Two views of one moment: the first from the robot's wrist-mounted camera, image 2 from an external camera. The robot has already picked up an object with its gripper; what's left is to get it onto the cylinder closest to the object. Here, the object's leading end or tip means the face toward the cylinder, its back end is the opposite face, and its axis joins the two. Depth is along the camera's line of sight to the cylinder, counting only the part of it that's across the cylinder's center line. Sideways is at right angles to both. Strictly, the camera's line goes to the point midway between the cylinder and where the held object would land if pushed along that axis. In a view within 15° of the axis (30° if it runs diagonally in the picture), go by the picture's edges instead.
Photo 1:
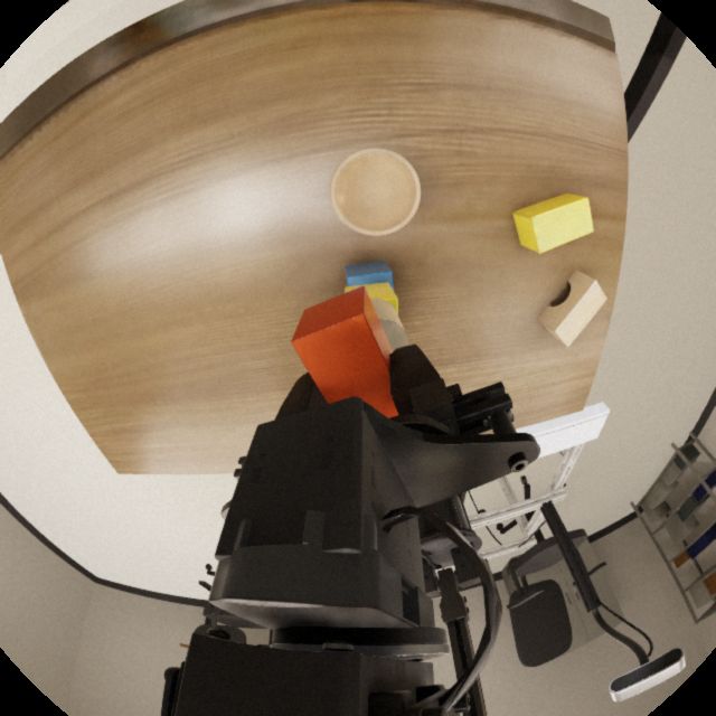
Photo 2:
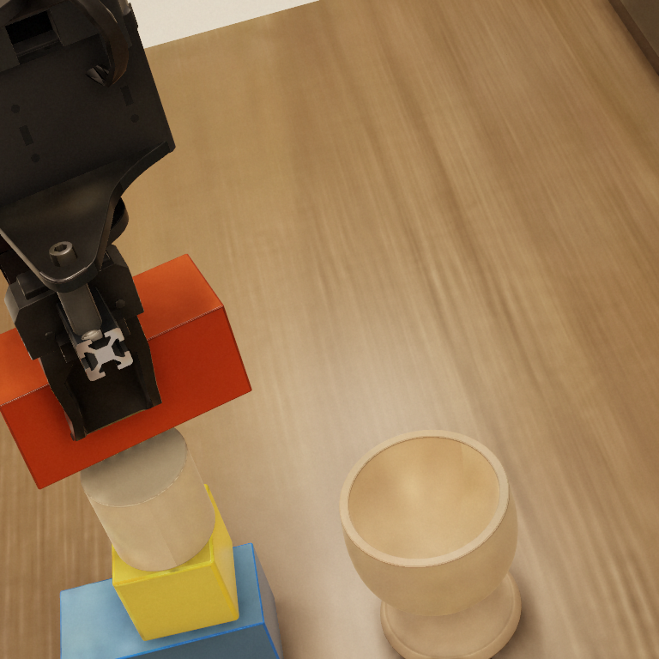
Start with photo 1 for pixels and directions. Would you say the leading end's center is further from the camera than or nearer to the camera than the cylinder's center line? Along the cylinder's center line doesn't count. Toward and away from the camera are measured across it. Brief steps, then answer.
Photo 1: leading end at (360, 353), cylinder at (379, 346)
Photo 2: leading end at (131, 408), cylinder at (133, 461)
Let g be the gap along the axis, d the offset away from photo 1's camera, and s the offset to the right in photo 1
s ≈ -9.9 mm
In photo 1 it looks 0.6 mm out along the axis: 0.51 g + 0.86 d + 0.05 s = 0.6
In photo 2 it looks 12.9 mm out along the axis: 0.7 g + 0.12 d - 0.71 s = 12.9
Solving: g = 9.1 mm, d = -4.1 mm
Answer: Nearer

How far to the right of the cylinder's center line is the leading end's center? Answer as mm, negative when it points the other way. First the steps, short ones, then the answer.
Leading end at (360, 353), cylinder at (379, 346)
Gap along the axis ≈ 9.0 mm
Pushed straight on, it lands at (358, 344)
Its miss has a component of 19.9 px to the left
Scale that way ≈ 2.0 px/mm
Offset = 19.9 / 2.0 = 10.0 mm
Answer: -10.0

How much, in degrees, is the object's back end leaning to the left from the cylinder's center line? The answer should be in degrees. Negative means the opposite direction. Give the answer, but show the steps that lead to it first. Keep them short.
Leading end at (360, 353)
20 mm back along its center line: (360, 377)
If it were straight, that would be at (364, 377)
The difference has a component of 4.6 px to the left
At about 2.39 px/mm, that's 4.6 / 2.39 = 1.9 mm
Its back end leans asin(1.9 / 20) = 5° that way, so its leading end points to the right
Answer: 5
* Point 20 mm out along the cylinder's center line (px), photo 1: (385, 367)
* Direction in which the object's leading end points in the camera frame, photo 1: [0.01, -0.53, 0.85]
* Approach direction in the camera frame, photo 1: [-0.08, -0.52, 0.85]
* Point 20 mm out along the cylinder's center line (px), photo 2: (109, 412)
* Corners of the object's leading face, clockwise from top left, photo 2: (13, 425), (215, 334), (253, 391), (39, 490)
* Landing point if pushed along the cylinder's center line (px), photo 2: (141, 430)

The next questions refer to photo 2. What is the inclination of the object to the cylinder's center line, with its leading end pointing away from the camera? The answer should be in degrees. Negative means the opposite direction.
-5

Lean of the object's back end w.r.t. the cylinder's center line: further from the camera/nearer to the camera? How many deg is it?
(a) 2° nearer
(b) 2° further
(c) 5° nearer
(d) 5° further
d
